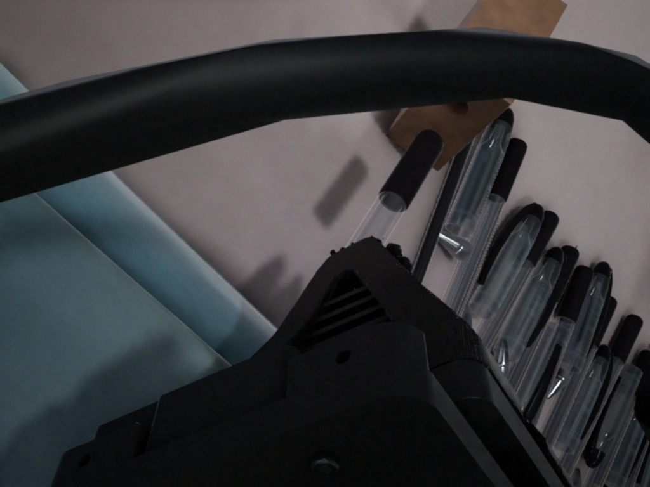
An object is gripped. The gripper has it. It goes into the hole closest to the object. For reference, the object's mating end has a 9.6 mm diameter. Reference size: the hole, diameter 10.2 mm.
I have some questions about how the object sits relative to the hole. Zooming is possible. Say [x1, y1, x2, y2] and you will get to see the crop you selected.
[350, 60, 530, 240]
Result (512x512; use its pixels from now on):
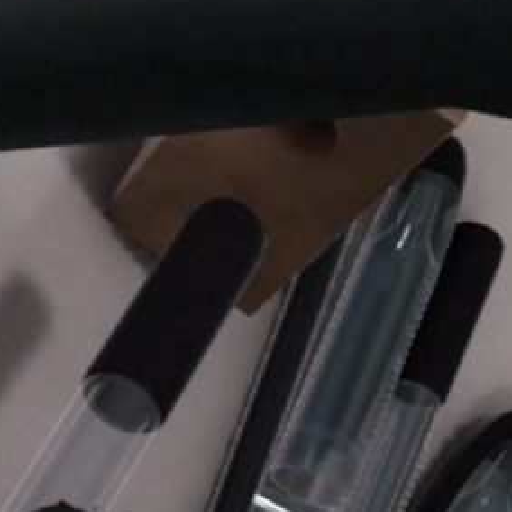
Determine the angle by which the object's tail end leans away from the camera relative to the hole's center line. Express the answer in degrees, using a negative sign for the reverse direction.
-9
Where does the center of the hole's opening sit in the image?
[295, 124]
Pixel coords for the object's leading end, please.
[232, 224]
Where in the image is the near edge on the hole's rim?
[309, 100]
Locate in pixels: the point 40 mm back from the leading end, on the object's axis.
[73, 482]
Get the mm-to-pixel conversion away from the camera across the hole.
5.3
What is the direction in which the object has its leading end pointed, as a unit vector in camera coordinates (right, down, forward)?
[0.47, -0.72, 0.51]
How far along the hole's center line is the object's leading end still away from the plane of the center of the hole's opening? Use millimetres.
15.9 mm
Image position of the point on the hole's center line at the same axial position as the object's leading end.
[233, 227]
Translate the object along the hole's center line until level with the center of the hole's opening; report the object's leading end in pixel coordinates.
[294, 121]
